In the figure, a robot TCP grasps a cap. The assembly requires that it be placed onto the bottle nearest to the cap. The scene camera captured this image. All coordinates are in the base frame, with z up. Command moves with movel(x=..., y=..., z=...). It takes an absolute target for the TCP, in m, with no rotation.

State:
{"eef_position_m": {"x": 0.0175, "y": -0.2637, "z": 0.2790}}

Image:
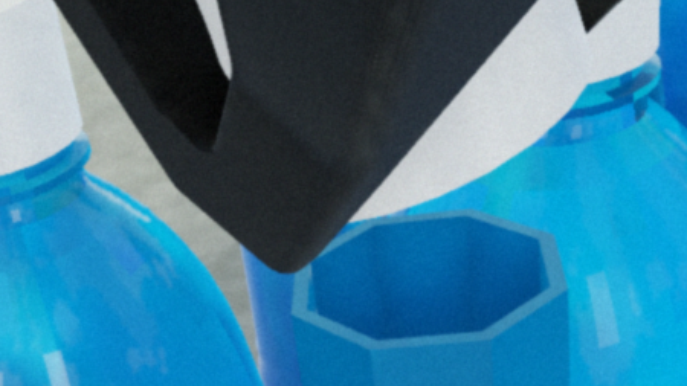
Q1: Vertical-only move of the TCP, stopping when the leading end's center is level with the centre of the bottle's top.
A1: movel(x=0.0175, y=-0.2637, z=0.2637)
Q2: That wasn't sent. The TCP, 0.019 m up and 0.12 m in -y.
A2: movel(x=0.0175, y=-0.3837, z=0.2980)
